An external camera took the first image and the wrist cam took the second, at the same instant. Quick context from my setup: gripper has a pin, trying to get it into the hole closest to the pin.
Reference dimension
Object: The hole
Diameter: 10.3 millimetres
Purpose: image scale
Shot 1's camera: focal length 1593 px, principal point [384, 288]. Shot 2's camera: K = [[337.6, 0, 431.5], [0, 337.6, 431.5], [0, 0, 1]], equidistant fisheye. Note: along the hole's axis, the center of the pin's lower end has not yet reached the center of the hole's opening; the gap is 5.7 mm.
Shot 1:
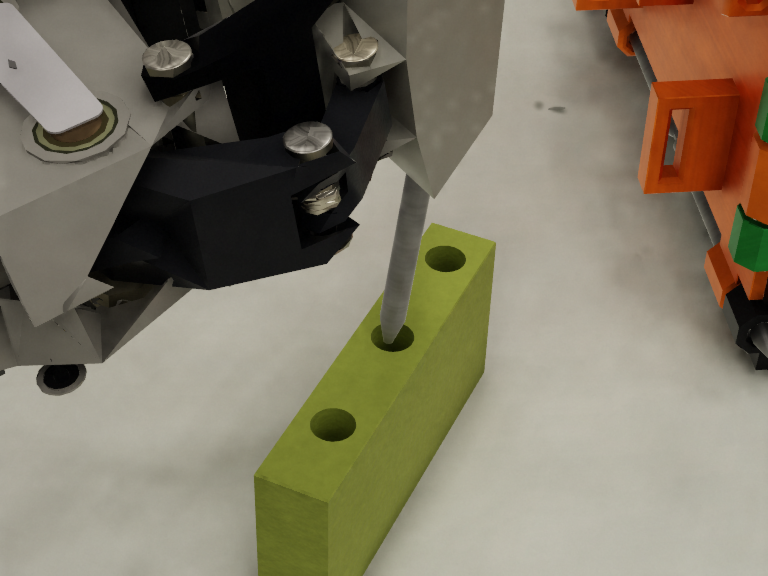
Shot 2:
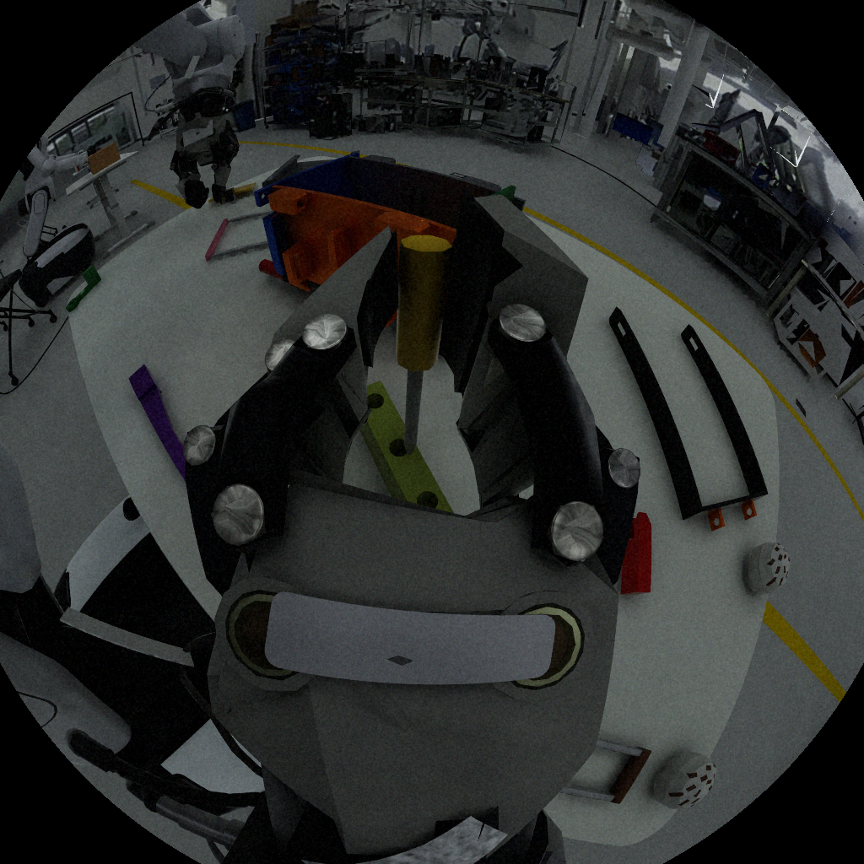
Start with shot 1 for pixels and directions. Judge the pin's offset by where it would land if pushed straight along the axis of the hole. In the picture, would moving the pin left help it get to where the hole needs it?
No
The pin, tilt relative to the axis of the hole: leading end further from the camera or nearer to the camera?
nearer
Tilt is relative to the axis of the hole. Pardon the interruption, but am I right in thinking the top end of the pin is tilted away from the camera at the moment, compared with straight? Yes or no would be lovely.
Yes
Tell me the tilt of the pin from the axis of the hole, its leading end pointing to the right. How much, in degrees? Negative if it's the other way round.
-7
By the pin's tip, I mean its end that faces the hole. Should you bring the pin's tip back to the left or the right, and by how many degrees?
The right, 7°
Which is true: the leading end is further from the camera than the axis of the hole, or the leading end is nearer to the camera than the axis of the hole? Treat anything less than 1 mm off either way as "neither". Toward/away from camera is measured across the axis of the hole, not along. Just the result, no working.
nearer
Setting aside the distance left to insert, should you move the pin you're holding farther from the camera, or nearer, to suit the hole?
Farther
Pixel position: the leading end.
[387, 342]
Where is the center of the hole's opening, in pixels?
[392, 336]
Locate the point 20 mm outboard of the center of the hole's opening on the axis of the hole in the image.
[395, 272]
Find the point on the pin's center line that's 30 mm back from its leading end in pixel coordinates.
[408, 234]
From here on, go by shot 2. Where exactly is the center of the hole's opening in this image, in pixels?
[398, 447]
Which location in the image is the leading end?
[409, 453]
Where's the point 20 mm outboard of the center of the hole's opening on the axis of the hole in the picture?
[399, 428]
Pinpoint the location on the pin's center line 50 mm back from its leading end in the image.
[414, 379]
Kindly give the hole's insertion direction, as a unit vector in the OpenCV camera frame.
[-0.10, 0.48, 0.87]
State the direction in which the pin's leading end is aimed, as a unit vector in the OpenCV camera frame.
[-0.09, 0.62, 0.78]
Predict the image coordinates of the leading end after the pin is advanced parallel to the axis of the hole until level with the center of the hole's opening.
[409, 458]
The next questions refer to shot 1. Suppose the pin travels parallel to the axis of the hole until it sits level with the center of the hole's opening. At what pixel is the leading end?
[387, 359]
